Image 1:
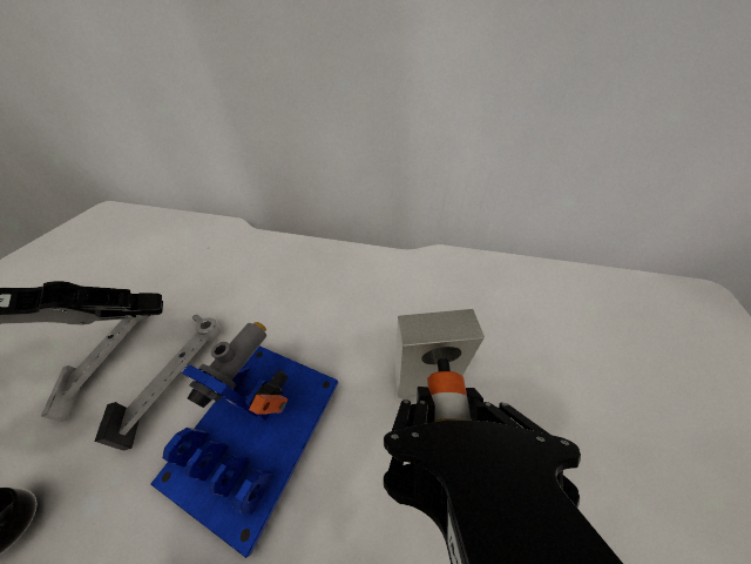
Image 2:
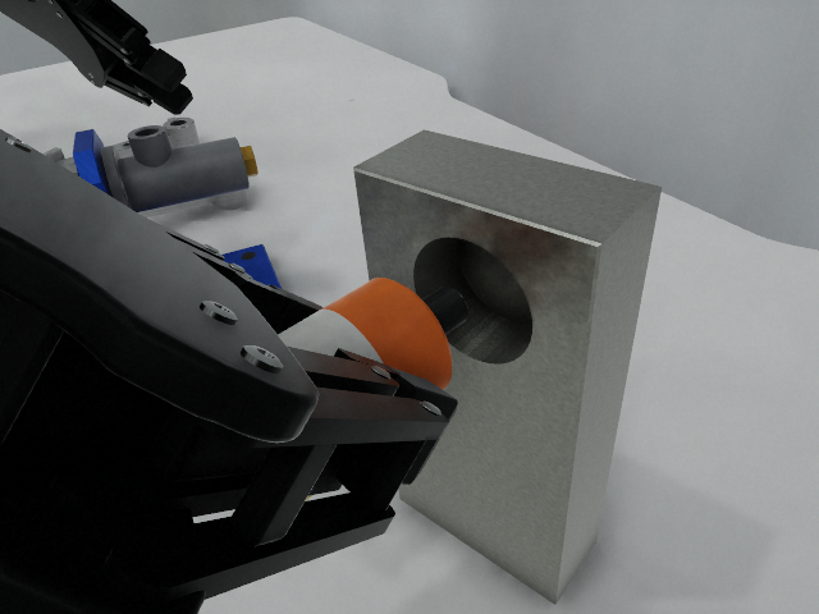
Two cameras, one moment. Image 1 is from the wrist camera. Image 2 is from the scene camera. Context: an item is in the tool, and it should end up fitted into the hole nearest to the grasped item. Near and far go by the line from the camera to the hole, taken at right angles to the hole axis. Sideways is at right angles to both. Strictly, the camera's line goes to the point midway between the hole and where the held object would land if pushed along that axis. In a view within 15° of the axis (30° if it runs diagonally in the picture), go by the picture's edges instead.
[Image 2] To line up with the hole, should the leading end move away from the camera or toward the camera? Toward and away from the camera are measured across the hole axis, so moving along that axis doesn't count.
away
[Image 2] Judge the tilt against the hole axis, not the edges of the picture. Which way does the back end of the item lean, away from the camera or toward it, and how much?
Away from the camera, 6 degrees.
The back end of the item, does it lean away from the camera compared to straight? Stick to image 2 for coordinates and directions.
Yes
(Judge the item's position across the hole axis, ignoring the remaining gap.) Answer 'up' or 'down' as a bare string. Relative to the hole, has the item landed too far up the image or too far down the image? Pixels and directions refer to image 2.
up
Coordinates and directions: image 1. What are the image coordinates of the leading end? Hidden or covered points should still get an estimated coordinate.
(442, 360)
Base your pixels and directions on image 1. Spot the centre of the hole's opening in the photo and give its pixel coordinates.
(441, 356)
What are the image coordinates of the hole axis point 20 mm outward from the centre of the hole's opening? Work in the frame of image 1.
(448, 381)
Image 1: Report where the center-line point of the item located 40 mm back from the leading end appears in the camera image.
(449, 416)
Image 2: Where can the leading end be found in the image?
(454, 303)
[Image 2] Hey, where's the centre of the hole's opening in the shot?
(469, 303)
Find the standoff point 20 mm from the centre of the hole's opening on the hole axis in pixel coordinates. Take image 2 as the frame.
(411, 351)
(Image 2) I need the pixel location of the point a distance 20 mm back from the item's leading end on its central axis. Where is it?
(385, 349)
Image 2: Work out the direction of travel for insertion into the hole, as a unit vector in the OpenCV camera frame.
[0.64, -0.50, 0.58]
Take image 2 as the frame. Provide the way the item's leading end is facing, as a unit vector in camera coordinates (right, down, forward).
[0.74, -0.47, 0.49]
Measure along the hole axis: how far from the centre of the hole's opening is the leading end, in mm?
4.6 mm
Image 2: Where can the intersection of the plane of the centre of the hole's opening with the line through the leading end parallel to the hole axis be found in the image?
(467, 292)
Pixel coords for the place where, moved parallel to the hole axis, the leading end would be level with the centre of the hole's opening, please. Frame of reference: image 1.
(441, 354)
